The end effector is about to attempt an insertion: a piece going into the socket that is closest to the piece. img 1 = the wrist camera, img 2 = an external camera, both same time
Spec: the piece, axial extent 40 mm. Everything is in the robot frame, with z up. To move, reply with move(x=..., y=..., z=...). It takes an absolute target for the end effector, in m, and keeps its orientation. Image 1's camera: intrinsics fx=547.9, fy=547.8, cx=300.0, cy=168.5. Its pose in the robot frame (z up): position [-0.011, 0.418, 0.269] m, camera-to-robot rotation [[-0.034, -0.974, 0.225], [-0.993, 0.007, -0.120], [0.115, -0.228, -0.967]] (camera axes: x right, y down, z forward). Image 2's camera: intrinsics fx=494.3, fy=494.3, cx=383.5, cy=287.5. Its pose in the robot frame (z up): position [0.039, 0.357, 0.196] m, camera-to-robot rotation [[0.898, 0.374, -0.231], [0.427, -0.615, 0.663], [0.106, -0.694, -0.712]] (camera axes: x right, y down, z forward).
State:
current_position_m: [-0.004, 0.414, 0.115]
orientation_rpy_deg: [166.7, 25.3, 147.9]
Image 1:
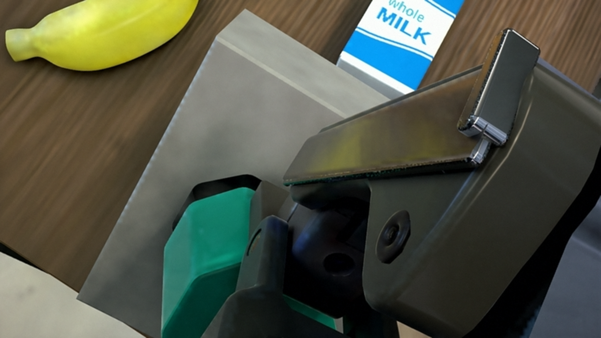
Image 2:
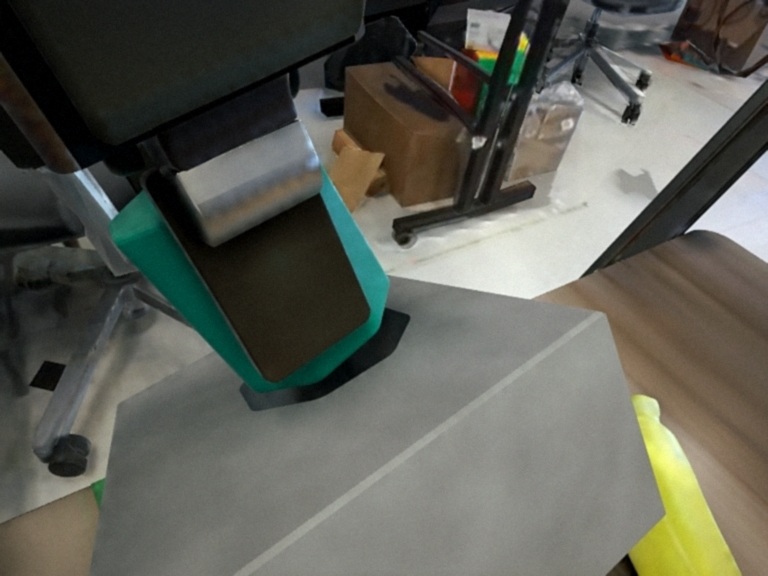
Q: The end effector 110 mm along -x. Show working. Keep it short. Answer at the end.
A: Now at [-0.004, 0.414, 0.115]
Move by [-0.110, 0.000, 0.000]
x: -0.004 - 0.110 = -0.114
y: 0.414 + 0.000 = 0.414
z: 0.115 + 0.000 = 0.115
=> move(x=-0.114, y=0.414, z=0.115)
